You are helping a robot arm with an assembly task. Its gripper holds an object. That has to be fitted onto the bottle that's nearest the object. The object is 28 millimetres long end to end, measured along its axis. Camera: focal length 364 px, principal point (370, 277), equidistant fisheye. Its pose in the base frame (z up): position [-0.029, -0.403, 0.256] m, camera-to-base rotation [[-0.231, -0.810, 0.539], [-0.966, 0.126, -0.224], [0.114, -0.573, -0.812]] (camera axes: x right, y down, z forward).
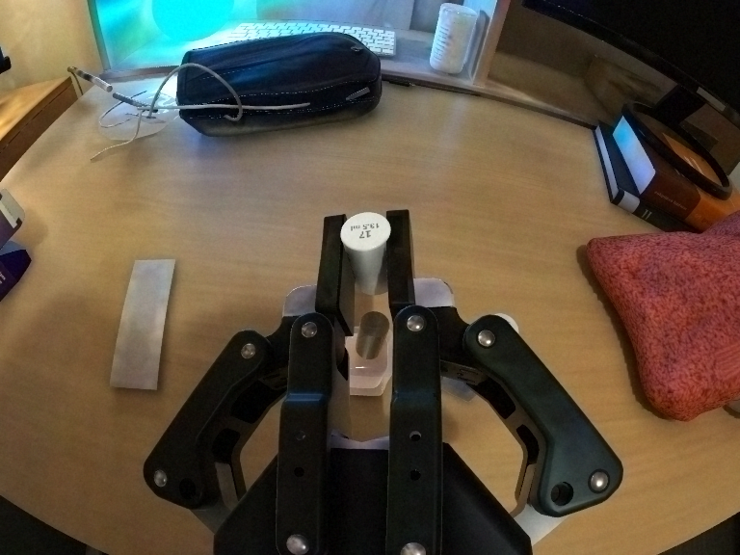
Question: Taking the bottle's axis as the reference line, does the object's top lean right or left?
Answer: Left
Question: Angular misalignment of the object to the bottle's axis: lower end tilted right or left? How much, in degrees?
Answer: 14° right
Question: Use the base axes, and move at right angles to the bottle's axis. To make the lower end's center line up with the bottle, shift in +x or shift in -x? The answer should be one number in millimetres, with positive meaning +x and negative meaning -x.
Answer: -7.1
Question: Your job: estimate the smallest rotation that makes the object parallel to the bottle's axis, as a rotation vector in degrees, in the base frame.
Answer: [15, -2, 0]
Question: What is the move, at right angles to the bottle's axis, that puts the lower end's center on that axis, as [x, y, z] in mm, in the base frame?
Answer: [-7.1, -1.3, 0.0]
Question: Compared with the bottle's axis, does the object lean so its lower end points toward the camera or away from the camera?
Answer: Away
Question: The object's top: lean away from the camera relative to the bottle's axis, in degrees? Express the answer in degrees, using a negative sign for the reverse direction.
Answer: -5
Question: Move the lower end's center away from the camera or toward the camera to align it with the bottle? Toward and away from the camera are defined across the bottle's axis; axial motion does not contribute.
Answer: Toward
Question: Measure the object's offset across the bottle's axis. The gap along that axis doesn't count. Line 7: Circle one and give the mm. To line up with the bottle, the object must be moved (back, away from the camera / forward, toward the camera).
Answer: Forward, toward the camera, 5.9 mm
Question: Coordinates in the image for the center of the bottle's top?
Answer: (374, 324)
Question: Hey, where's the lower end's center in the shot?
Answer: (376, 276)
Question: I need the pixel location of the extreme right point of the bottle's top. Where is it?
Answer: (389, 327)
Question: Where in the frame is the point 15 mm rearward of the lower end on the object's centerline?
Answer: (370, 252)
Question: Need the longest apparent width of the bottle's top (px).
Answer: 30
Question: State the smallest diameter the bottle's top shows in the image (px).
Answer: 26
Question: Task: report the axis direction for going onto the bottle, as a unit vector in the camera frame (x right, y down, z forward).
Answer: [-0.11, 0.57, 0.81]
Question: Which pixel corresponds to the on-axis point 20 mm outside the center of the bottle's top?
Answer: (381, 300)
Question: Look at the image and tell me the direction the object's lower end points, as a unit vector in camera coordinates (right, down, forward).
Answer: [0.14, 0.55, 0.82]
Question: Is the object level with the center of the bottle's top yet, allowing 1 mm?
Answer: No
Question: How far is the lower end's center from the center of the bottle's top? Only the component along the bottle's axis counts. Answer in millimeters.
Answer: 26.7 mm
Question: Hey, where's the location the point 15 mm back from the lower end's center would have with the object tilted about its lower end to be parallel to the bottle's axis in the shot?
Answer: (381, 251)
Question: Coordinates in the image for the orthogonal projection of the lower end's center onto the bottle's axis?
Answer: (383, 291)
